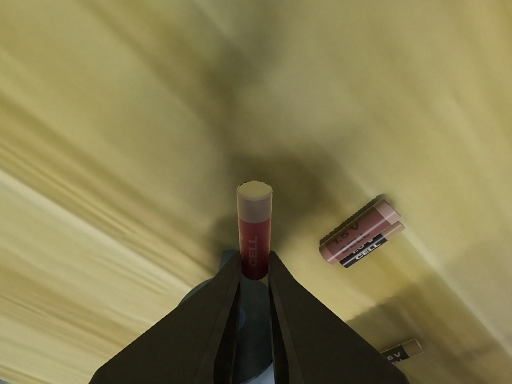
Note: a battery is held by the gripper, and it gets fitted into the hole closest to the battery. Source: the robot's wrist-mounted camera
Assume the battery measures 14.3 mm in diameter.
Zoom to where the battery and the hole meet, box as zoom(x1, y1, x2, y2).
zoom(130, 150, 330, 350)
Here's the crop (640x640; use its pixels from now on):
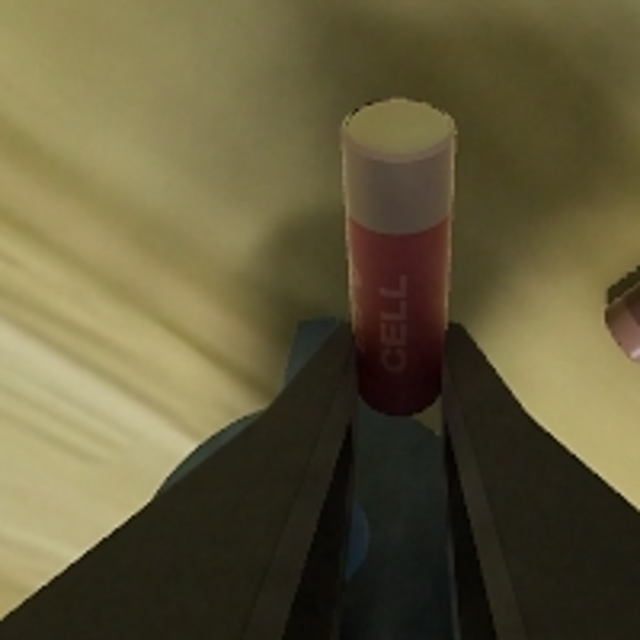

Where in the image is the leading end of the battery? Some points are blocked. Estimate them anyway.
[399, 384]

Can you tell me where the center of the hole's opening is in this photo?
[313, 537]

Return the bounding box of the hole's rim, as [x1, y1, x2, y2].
[256, 486, 369, 594]

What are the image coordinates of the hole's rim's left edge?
[256, 542]

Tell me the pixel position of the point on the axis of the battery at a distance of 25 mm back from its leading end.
[399, 273]

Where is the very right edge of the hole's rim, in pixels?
[369, 531]

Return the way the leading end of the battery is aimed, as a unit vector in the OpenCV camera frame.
[0.00, 0.84, 0.54]

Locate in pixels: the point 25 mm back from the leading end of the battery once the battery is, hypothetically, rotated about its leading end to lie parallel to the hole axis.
[398, 261]

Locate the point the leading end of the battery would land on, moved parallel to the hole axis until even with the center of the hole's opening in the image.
[400, 441]

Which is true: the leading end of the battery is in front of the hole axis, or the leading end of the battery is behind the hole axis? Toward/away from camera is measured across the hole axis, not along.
behind

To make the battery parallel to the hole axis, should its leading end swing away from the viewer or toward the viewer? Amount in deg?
toward, 6°

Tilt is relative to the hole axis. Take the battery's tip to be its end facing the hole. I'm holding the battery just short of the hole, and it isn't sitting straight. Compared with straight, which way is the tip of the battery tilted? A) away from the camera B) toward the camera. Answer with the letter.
A
